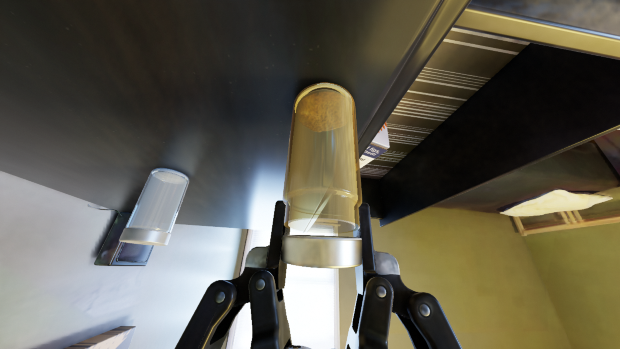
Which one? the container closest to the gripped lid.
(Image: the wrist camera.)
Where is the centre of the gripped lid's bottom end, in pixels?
[321, 236]
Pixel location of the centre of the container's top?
[321, 206]
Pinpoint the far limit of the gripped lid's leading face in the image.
[321, 235]
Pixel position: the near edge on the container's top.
[321, 192]
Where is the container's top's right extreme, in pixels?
[360, 207]
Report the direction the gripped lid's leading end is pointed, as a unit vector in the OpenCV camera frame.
[0.03, -0.96, 0.28]
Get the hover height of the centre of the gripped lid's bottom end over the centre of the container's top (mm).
14.1 mm
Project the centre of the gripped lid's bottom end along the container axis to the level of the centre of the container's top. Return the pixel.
[322, 211]
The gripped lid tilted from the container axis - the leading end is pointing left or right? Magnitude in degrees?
0°
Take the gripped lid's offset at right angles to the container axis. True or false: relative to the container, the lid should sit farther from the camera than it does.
False
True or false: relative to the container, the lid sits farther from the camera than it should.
True
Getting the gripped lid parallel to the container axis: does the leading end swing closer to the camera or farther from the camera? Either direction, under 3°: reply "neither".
farther
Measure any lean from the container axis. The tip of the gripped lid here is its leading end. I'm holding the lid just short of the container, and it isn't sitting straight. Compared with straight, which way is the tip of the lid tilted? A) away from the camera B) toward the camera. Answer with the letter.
B
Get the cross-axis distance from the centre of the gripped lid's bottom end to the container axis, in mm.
11.5 mm
